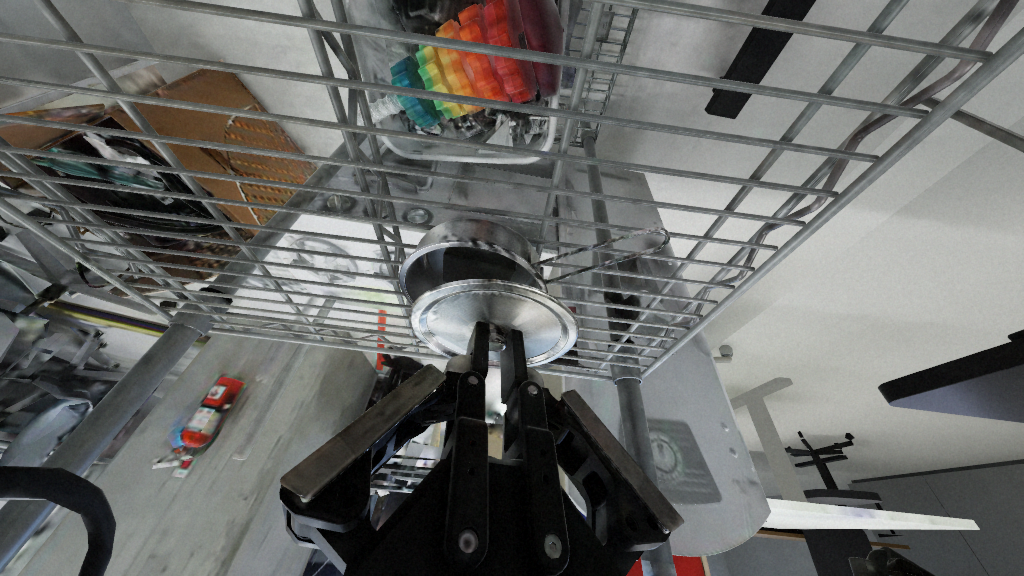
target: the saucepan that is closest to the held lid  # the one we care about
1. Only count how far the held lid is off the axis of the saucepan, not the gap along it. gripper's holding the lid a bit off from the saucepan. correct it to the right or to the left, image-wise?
to the left

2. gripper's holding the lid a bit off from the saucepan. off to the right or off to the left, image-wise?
to the right

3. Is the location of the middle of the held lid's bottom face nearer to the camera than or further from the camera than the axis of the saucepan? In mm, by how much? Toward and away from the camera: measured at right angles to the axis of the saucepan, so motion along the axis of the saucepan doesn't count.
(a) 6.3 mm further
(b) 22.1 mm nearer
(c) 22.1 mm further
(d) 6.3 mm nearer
d

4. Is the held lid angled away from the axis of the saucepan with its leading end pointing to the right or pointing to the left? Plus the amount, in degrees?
1 deg left

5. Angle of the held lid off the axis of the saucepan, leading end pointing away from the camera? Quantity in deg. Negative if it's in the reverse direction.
0
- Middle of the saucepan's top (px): (473, 297)
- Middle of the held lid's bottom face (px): (494, 331)
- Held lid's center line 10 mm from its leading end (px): (492, 345)
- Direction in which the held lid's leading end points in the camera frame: [0.06, -0.78, 0.62]
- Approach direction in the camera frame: [0.08, -0.78, 0.63]

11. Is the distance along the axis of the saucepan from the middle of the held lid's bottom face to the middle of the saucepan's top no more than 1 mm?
No
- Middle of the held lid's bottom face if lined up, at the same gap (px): (466, 331)
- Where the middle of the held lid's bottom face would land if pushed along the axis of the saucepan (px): (499, 295)
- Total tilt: 1 deg
